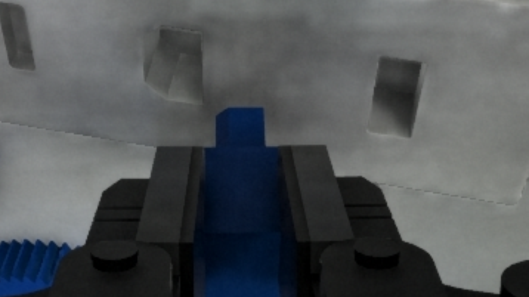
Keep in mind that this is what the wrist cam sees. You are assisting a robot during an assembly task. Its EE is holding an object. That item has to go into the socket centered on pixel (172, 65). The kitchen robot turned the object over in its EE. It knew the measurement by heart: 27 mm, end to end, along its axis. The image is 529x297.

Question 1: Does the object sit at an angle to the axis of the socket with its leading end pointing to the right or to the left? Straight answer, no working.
left
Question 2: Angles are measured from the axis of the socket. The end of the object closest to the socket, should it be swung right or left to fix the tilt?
It should be swung right.
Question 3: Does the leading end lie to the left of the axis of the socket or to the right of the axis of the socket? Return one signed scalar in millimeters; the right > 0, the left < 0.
13.9
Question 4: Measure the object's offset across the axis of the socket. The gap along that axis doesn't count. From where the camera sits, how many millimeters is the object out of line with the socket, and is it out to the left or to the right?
13.9 mm, to the right
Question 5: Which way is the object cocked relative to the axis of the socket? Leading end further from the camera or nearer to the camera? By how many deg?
7° further
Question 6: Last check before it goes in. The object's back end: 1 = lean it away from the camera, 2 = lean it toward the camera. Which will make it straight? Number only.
1
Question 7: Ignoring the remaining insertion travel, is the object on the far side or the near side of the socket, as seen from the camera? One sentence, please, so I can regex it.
It is on the far side.
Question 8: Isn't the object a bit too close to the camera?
No
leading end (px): [239, 141]
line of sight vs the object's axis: 48°
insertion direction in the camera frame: [0.19, -0.74, 0.64]
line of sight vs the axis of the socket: 51°
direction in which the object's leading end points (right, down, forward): [-0.02, -0.70, 0.72]
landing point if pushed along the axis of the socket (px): [248, 103]
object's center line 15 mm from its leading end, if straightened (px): [221, 216]
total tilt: 13°
